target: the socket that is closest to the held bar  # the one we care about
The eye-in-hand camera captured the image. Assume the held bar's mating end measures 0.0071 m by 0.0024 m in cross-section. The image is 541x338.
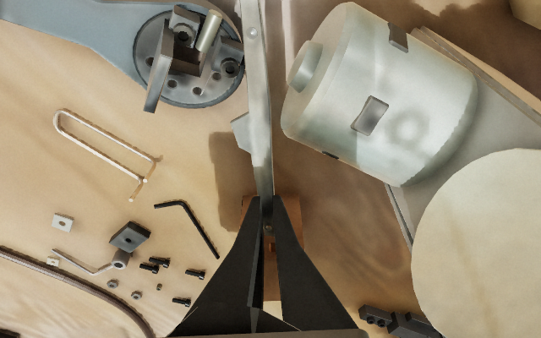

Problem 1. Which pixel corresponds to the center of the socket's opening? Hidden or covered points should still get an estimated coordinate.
(280,247)
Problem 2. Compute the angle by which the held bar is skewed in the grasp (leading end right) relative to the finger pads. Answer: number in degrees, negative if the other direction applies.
1
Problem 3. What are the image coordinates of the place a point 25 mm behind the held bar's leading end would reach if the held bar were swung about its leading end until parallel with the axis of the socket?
(267,191)
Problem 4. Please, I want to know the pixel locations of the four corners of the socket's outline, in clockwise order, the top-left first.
(269,242), (291,241), (292,251), (269,252)
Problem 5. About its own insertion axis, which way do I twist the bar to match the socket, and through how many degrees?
Counterclockwise, through 13 degrees.
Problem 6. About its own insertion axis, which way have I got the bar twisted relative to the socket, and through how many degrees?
Clockwise, through 13 degrees.
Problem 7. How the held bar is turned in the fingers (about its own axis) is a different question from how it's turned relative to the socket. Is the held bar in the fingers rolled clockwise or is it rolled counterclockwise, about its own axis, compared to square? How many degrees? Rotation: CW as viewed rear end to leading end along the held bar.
14° clockwise
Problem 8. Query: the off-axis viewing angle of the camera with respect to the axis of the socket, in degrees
44
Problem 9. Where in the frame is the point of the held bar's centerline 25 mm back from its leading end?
(266,192)
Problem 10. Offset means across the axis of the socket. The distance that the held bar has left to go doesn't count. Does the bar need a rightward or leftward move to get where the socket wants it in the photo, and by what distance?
Rightward, 4.2 mm
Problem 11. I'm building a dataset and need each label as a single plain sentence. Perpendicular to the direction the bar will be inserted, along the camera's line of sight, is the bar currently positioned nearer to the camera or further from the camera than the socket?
It is positioned further from the camera.
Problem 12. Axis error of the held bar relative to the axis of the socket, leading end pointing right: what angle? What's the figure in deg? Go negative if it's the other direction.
1
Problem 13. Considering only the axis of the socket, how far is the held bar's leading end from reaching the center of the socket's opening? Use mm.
6.8 mm
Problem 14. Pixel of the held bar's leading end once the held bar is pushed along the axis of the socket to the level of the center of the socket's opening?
(271,245)
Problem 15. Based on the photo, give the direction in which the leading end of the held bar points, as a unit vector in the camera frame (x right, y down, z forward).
[0.07, 0.82, 0.57]
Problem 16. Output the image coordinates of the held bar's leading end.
(270,234)
